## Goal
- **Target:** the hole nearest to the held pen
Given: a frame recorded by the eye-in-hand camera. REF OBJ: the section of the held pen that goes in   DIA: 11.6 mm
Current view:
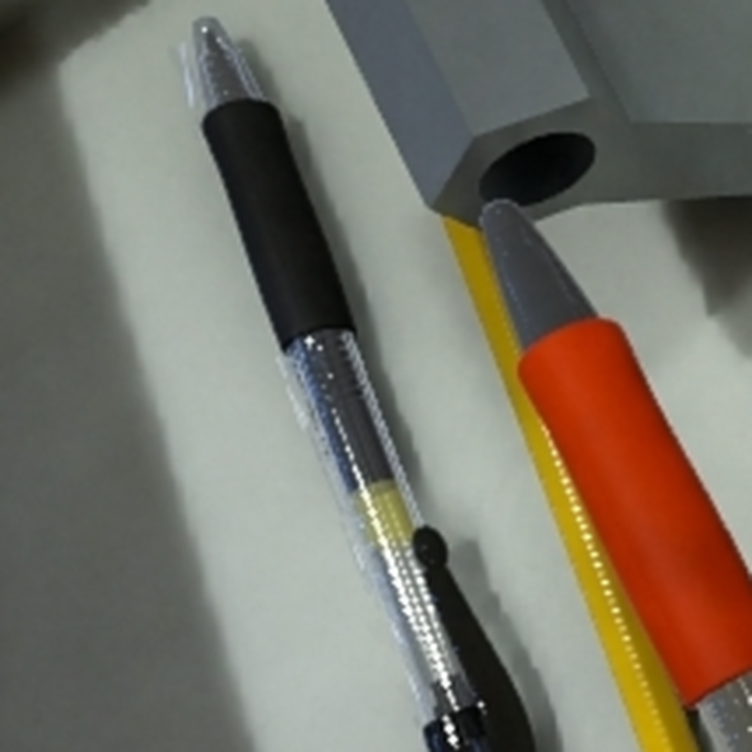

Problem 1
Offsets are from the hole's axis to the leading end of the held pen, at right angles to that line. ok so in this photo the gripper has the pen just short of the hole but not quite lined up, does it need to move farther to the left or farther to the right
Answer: farther to the right
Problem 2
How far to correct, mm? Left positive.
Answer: -6 mm
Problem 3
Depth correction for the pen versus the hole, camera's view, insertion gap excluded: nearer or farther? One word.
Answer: nearer
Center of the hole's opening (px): [538, 171]
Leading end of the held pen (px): [497, 209]
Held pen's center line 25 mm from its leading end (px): [601, 414]
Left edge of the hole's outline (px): [480, 197]
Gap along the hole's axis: 1 mm
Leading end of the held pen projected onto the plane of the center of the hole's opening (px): [494, 203]
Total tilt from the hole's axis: 1°
